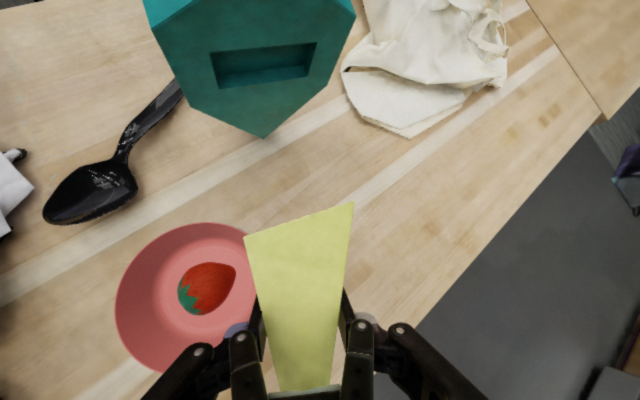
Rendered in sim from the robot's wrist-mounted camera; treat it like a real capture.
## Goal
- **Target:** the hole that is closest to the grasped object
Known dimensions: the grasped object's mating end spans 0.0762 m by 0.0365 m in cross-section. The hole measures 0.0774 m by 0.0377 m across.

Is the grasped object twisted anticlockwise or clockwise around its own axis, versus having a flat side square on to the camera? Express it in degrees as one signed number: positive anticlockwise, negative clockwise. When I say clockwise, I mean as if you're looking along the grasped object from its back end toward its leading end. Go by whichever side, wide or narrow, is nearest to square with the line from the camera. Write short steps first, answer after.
Across its leading end, its midline runs from (249, 237) to (349, 203)
Square to the camera, that would run from (249, 237) to (349, 203)
So it's rolled about 0°
Answer: 0
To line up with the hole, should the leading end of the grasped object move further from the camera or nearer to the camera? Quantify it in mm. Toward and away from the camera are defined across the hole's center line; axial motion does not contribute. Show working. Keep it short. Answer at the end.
Leading end at (300, 219), hole at (266, 66)
Gap along the axis ≈ 121.7 mm
Pushed straight in, it lands at (249, 70)
Its miss has a component of 0.9 px nearer to the camera
Scale that way ≈ 0.93 px/mm
Offset = 0.9 / 0.93 = 1.0 mm
Answer: 1.0 mm further
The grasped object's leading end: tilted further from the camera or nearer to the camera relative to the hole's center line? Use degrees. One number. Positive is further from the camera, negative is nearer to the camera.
3
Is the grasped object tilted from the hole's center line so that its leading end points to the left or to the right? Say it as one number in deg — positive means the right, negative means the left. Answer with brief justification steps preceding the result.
Leading end at (300, 219)
50 mm back along its center line: (323, 288)
If it were straight, that would be at (323, 287)
The difference has a component of 0.8 px to the left
At about 1.44 px/mm, that's 0.8 / 1.44 = 0.6 mm
Its back end leans asin(0.6 / 50) = 1° that way, so its leading end points to the right
Answer: 1
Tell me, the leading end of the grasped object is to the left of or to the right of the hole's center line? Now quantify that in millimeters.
13.2 mm left
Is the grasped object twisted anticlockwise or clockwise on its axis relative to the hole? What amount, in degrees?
11° anticlockwise
